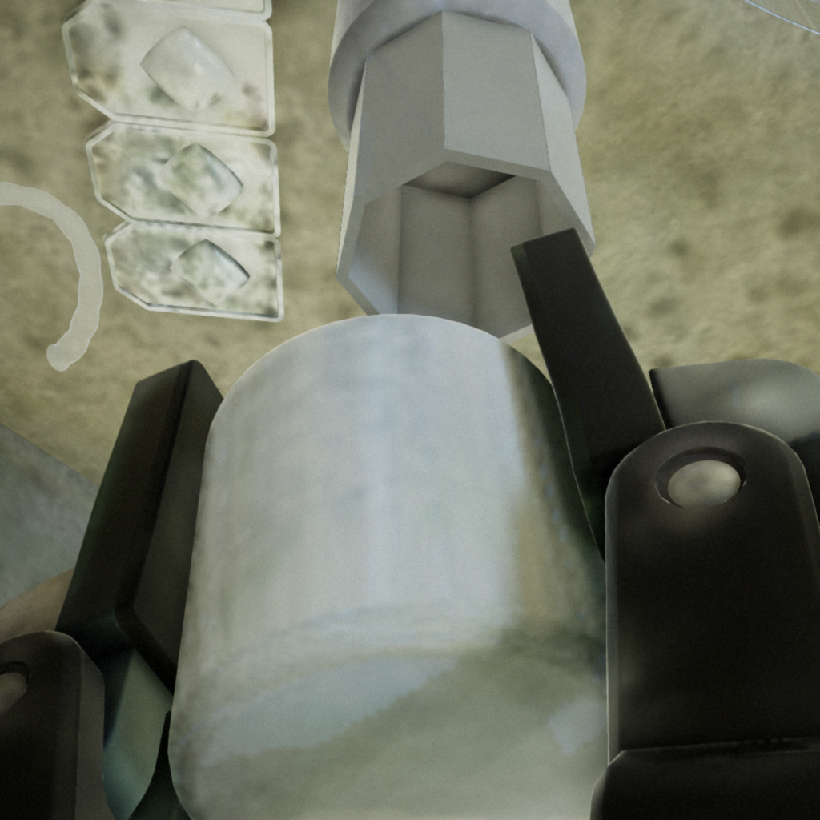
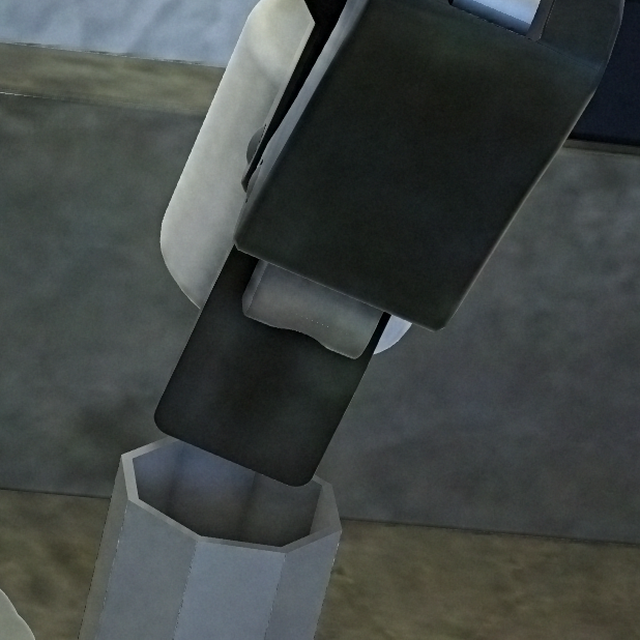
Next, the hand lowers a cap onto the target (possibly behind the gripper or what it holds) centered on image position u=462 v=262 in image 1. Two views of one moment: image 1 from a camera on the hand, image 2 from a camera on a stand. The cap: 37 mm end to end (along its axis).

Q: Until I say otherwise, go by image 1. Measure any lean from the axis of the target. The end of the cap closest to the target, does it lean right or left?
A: It leans left.
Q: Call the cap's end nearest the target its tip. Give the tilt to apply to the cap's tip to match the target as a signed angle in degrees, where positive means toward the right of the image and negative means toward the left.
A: +4°
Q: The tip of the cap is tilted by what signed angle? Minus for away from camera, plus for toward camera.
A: -10°
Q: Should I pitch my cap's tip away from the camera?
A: No.
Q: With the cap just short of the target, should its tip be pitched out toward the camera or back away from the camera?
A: Out toward the camera
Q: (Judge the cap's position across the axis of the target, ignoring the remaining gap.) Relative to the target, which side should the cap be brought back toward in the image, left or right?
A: Right
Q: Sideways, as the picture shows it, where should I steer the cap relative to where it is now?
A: Further right
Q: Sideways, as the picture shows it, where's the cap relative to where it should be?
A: Too far left
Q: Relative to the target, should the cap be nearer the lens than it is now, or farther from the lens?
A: Nearer
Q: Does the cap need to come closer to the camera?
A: Yes.
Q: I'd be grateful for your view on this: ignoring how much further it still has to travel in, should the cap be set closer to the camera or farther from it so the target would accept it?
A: closer
